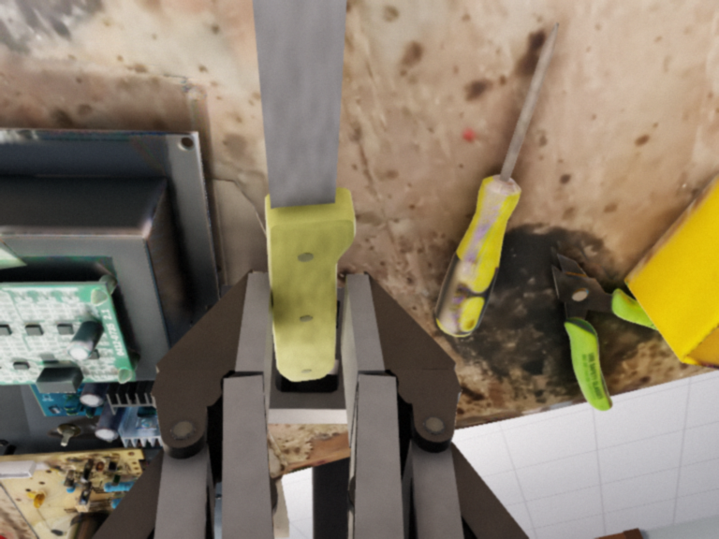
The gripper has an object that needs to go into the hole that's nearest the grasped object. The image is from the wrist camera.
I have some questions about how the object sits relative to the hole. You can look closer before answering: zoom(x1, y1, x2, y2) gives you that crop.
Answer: zoom(250, 270, 410, 430)
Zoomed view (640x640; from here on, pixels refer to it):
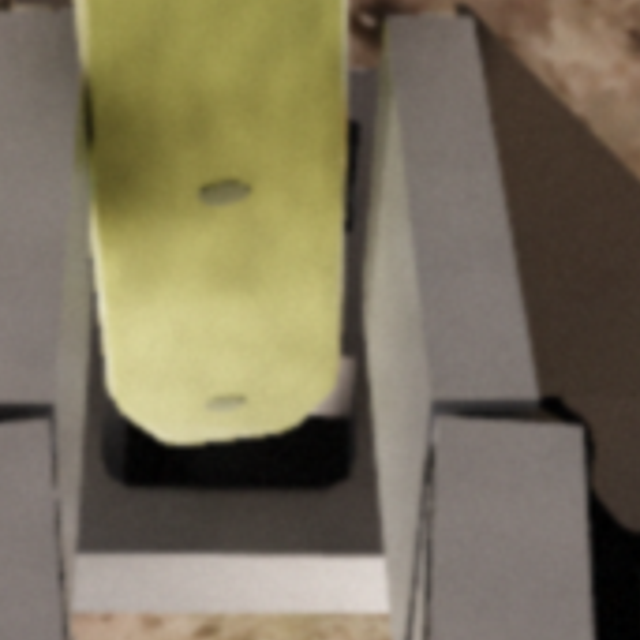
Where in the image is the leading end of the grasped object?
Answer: (225, 402)
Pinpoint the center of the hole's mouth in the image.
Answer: (230, 422)
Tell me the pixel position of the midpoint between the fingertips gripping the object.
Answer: (232, 175)
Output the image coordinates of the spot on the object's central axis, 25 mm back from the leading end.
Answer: (224, 306)
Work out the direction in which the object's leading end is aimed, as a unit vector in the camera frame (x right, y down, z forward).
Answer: [-0.08, 0.50, 0.86]
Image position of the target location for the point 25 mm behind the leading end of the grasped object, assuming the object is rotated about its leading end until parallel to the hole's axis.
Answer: (219, 341)
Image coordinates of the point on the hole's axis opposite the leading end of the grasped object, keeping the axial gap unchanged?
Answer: (228, 400)
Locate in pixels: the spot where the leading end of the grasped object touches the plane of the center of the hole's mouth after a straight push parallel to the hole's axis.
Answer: (228, 424)
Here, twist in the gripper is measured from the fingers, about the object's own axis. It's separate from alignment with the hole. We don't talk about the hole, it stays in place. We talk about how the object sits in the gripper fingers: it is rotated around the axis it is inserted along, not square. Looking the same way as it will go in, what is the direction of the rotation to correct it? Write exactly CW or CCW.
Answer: CW
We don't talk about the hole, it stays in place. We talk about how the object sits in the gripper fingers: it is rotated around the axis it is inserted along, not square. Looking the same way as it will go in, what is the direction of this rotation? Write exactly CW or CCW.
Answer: CCW
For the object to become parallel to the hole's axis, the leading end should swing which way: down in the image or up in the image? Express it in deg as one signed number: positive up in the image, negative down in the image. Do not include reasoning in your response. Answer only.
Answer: 7
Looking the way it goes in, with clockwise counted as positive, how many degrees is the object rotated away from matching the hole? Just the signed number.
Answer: -8
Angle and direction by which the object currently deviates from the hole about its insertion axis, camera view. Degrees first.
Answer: 8° counterclockwise
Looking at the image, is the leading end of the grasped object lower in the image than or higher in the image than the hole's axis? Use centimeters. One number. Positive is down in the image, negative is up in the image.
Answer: 0.0
